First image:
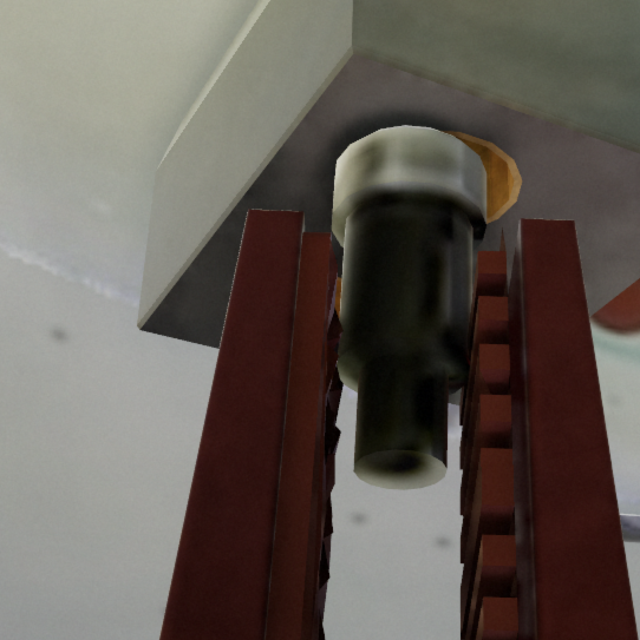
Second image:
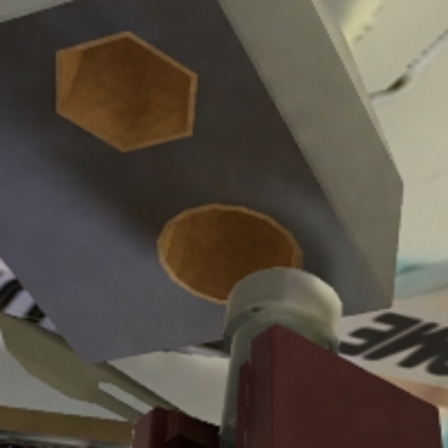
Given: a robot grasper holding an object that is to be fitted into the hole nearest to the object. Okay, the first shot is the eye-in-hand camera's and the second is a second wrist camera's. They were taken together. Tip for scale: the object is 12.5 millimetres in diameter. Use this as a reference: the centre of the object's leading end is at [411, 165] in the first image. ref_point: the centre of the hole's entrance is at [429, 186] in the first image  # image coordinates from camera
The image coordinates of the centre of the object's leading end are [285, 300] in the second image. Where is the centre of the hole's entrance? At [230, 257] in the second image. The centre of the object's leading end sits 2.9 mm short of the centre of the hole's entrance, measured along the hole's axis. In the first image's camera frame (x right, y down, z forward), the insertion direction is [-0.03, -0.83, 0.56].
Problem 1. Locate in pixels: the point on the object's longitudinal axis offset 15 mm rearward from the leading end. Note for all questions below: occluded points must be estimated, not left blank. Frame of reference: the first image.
[405, 318]
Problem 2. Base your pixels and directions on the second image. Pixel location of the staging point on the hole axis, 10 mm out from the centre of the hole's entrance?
[215, 325]
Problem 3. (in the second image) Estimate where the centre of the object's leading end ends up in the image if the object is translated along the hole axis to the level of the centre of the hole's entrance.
[288, 280]
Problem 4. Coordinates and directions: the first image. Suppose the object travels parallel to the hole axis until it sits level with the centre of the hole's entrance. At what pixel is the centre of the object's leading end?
[410, 138]
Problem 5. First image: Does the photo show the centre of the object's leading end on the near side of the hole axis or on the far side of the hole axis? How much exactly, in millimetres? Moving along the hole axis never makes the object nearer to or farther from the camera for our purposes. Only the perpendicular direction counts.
7.1 mm to the near side
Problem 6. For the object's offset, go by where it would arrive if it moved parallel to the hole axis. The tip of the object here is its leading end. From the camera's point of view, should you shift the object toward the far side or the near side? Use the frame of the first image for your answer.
The far side
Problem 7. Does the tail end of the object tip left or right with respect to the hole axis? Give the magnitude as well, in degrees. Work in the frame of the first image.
2° left
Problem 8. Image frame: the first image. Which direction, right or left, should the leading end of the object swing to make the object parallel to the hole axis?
left
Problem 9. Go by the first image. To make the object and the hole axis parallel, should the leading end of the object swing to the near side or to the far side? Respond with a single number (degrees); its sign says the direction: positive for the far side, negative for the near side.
-1
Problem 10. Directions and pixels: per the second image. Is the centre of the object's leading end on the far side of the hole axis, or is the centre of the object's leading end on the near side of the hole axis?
far side
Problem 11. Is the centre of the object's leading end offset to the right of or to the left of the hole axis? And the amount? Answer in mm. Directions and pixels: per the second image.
6.9 mm right
